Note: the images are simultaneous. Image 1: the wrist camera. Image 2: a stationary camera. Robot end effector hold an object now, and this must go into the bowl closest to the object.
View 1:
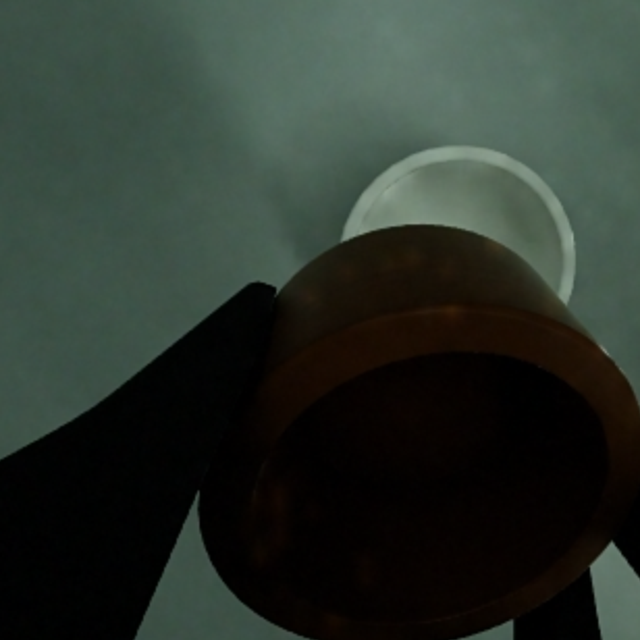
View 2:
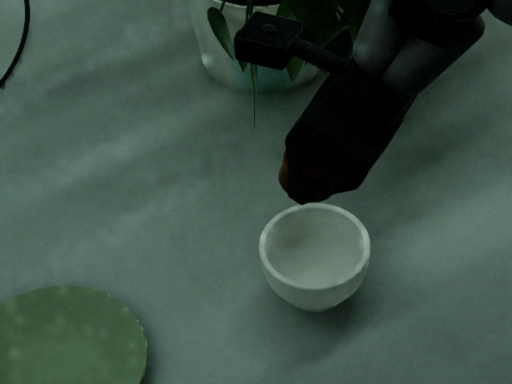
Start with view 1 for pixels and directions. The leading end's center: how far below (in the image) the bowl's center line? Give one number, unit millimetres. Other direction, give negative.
-5.8
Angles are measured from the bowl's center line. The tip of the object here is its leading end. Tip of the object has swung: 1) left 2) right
1
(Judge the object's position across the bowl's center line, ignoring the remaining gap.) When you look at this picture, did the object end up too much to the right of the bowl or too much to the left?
left
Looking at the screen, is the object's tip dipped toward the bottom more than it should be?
No
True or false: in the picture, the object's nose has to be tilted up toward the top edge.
False
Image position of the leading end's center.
(415, 366)
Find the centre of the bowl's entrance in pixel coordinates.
(460, 269)
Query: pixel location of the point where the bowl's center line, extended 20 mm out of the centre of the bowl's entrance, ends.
(469, 279)
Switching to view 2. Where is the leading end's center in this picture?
(307, 181)
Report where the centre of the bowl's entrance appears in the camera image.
(314, 244)
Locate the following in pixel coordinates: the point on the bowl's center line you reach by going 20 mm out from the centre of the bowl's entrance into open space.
(314, 230)
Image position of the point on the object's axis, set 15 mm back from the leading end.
(310, 168)
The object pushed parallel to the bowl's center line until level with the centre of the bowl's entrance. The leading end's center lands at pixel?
(309, 267)
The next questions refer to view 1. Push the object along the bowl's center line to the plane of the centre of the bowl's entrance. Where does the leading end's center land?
(399, 255)
